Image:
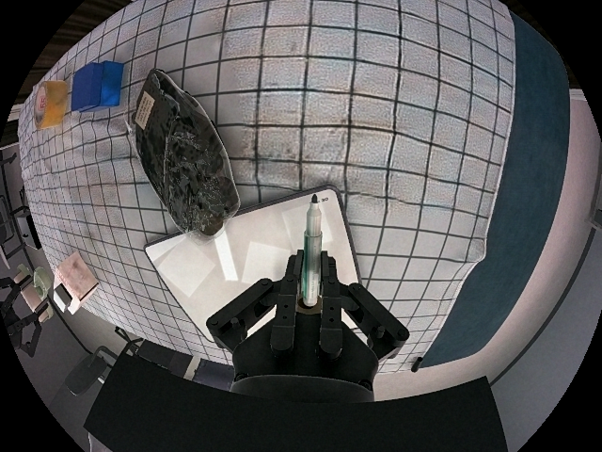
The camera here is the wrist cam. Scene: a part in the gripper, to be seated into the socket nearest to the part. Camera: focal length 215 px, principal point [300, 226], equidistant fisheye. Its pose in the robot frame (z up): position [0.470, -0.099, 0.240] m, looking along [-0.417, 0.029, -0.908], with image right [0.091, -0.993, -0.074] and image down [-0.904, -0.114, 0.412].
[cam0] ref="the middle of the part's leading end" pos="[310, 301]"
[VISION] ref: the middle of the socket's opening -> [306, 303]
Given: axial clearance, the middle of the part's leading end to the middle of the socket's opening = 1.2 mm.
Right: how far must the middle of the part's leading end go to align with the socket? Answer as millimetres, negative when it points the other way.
-4
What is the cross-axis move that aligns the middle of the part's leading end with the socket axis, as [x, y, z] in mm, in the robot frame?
[0.0, 3.7, 1.8]
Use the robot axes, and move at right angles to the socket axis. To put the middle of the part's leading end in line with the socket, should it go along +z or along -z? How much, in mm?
+z, 2 mm
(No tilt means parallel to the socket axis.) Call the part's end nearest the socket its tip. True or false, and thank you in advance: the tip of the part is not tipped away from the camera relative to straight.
False
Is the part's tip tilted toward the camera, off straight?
No.
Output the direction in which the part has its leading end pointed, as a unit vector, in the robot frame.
[-0.99, -0.08, -0.11]
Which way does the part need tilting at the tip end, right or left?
Left
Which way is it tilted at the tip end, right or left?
right
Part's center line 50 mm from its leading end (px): [311, 267]
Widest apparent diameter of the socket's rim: 17 px
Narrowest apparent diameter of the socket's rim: 12 px
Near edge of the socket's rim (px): [305, 309]
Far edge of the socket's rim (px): [307, 297]
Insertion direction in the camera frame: [-0.09, 0.90, 0.42]
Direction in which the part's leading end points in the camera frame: [0.00, 0.86, 0.51]
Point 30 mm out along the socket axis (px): [309, 282]
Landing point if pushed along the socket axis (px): [309, 302]
